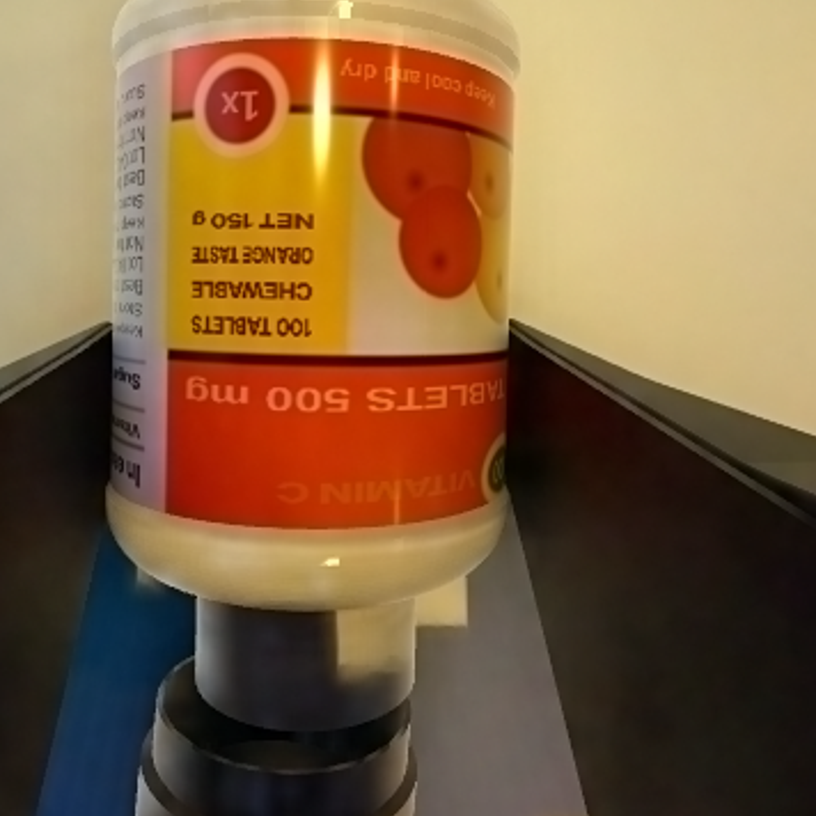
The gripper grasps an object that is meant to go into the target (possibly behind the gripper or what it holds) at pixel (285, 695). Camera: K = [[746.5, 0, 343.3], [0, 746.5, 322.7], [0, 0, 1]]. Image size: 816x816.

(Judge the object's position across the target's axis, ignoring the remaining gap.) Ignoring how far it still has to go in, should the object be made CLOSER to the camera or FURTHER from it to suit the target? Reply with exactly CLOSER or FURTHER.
CLOSER

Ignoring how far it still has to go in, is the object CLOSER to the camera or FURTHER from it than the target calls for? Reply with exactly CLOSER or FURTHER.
FURTHER

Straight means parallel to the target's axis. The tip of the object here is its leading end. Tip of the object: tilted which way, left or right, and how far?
4° to the right

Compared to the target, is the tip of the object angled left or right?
Right.

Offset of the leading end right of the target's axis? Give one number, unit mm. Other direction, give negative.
2.6

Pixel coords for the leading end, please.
[305, 669]

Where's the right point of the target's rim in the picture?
[405, 704]

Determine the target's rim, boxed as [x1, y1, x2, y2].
[162, 641, 405, 770]

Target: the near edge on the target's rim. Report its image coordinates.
[277, 770]

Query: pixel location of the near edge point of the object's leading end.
[301, 731]

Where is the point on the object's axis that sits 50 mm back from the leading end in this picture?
[313, 331]

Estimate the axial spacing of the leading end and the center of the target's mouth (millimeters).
2.9 mm

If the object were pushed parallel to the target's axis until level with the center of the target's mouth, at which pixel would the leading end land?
[304, 689]

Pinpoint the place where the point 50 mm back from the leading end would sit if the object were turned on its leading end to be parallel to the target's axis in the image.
[335, 332]

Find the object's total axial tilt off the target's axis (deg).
4°
